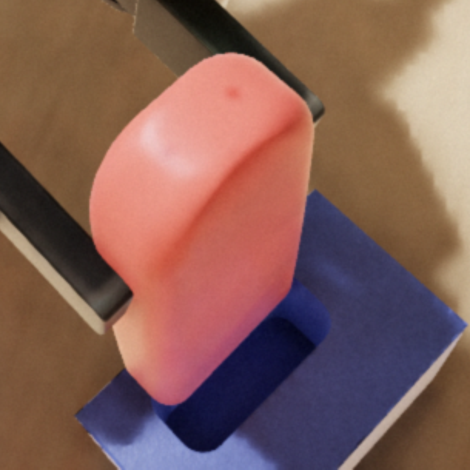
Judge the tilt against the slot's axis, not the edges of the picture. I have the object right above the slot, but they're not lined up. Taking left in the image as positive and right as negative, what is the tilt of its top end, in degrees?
-2°

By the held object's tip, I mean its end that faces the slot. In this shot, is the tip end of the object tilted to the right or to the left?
It's tilted to the left.

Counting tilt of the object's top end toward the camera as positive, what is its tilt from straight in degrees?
4°

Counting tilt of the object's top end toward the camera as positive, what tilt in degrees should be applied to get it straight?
-4°

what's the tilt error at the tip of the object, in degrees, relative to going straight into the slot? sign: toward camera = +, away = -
-4°

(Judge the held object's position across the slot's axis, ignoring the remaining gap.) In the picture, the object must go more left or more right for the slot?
More right

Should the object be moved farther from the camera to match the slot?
No

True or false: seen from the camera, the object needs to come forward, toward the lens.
True
